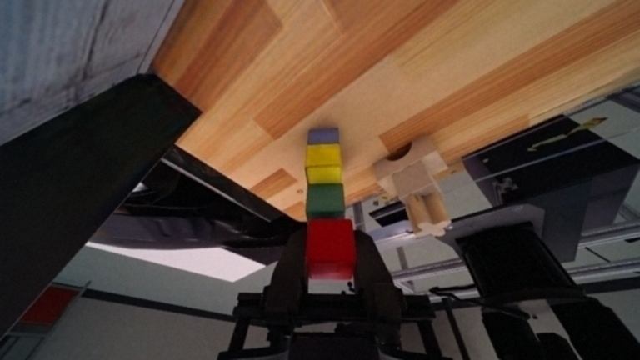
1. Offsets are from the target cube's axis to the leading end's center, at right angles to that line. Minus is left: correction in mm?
-3.1 mm
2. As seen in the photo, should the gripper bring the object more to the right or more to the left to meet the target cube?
It should bring it more to the left.
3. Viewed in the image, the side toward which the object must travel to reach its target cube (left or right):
Left
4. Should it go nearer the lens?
No
